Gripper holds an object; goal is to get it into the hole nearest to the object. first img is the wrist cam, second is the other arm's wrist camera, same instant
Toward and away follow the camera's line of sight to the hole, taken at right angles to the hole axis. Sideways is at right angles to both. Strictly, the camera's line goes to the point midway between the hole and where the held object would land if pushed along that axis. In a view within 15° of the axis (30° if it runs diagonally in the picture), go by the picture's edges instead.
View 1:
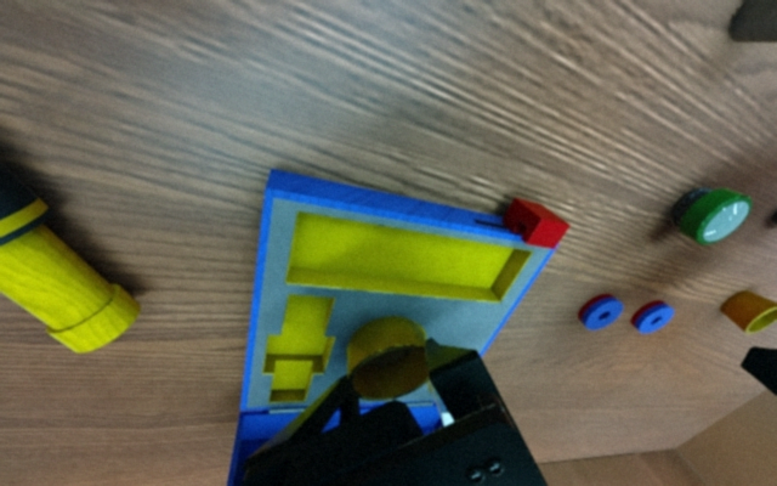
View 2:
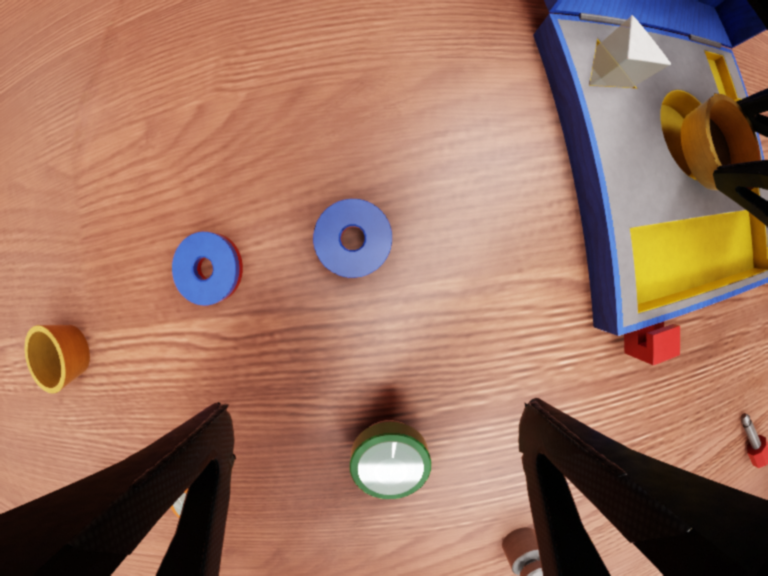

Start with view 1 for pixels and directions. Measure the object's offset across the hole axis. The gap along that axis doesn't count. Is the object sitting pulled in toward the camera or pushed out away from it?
Pulled in toward the camera, 13 mm.

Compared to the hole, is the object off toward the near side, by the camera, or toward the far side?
Toward the near side, 13 mm.

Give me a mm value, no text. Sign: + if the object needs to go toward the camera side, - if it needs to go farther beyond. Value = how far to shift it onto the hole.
-13
